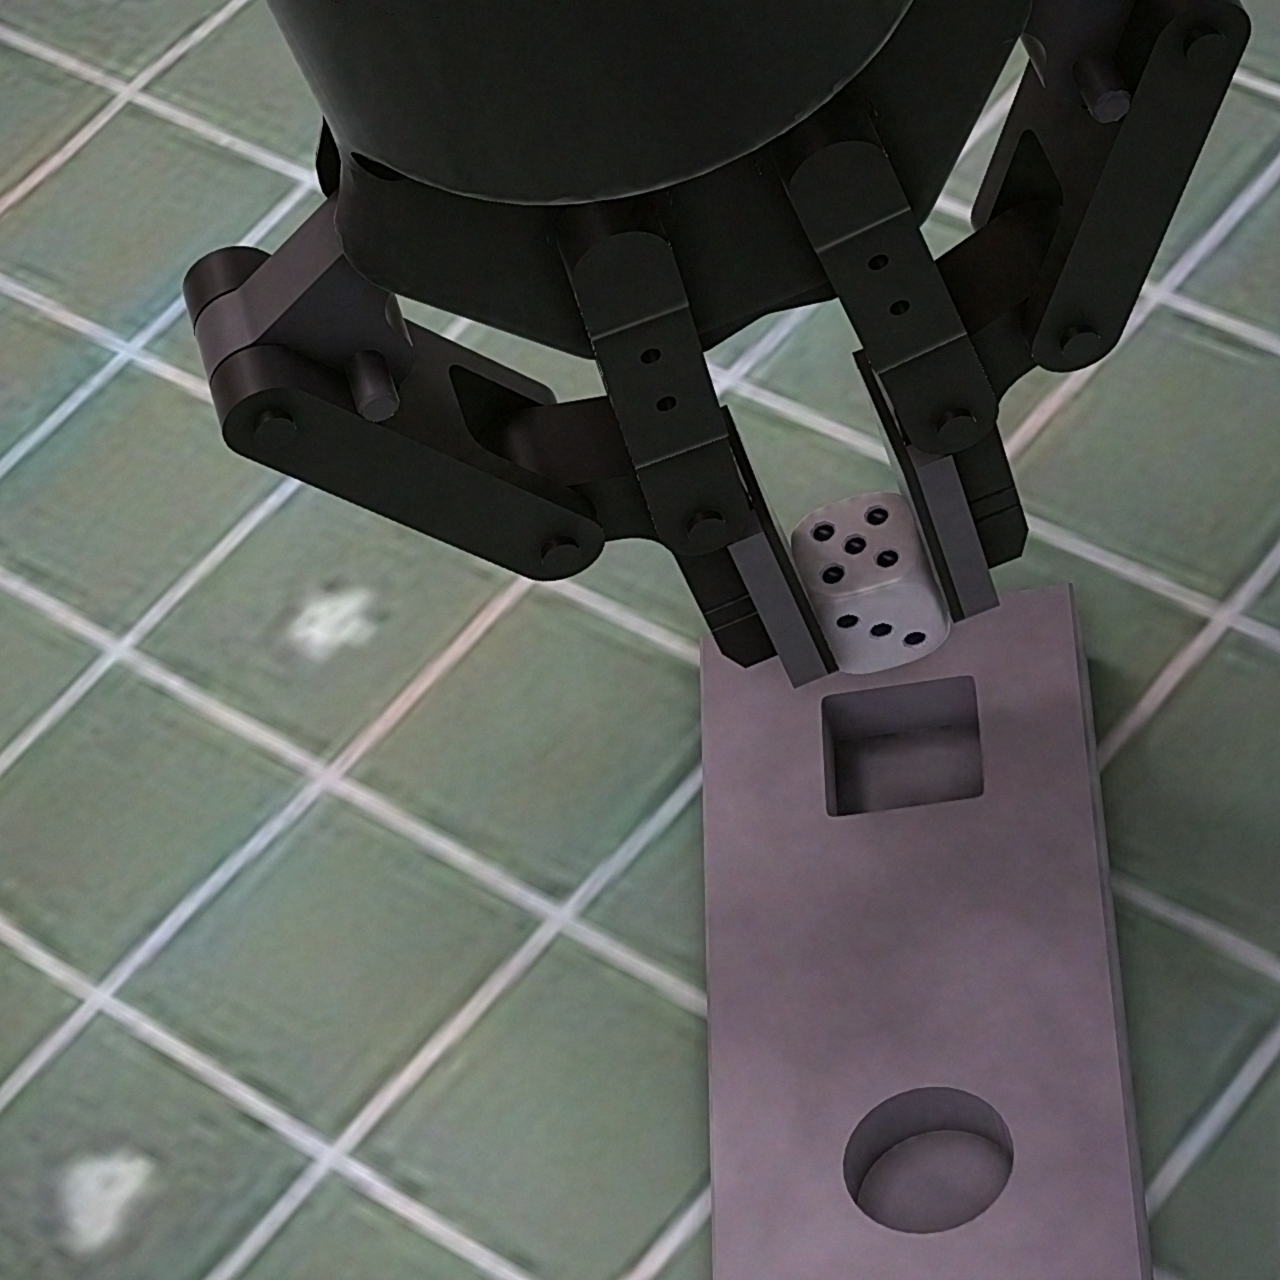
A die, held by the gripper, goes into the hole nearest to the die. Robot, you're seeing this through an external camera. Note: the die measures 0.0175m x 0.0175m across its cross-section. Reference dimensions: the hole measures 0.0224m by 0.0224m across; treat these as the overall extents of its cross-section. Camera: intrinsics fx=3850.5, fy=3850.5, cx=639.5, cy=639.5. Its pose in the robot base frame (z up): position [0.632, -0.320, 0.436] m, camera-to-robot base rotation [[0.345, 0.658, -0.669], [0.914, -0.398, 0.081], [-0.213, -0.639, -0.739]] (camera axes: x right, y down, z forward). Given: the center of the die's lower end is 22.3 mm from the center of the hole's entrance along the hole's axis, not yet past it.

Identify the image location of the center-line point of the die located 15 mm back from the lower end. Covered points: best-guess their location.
(859, 555)
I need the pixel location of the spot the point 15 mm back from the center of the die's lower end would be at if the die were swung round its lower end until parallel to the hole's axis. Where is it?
(867, 549)
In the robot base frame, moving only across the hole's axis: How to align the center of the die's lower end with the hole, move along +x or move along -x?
+x
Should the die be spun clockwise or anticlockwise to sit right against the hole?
clockwise
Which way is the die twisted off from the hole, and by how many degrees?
Counterclockwise, 7°
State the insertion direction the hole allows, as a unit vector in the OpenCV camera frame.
[0.21, 0.64, 0.74]
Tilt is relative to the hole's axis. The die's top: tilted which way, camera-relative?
Toward the camera.
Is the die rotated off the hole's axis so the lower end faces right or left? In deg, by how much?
right, 5 deg
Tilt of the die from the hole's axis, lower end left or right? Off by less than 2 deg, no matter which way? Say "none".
right
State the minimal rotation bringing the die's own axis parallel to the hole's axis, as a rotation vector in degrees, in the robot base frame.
[-5, -1, 0]
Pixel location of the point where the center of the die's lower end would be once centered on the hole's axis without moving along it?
(874, 644)
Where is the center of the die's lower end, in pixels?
(885, 620)
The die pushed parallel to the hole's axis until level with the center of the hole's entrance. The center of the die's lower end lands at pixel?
(911, 721)
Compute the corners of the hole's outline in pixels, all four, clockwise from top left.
(820, 696), (974, 673), (985, 796), (826, 818)
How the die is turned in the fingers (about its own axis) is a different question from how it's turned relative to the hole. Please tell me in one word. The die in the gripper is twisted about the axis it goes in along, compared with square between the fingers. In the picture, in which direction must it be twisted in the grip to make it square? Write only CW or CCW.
CCW
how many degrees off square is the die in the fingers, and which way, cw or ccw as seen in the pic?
7° cw
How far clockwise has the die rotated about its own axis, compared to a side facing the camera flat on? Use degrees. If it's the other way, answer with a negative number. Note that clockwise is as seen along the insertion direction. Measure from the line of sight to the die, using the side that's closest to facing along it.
+7
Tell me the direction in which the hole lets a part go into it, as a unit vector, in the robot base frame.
[0.00, 0.00, -1.00]
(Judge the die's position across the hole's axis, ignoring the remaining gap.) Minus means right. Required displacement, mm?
2 mm
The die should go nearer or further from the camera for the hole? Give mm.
Nearer, 4 mm.
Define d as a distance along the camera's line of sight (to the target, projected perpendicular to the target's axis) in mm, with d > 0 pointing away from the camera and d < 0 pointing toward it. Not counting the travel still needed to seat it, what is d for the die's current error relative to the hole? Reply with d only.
4
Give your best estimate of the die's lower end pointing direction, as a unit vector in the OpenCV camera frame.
[0.29, 0.58, 0.76]
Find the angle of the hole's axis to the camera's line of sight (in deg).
40 deg
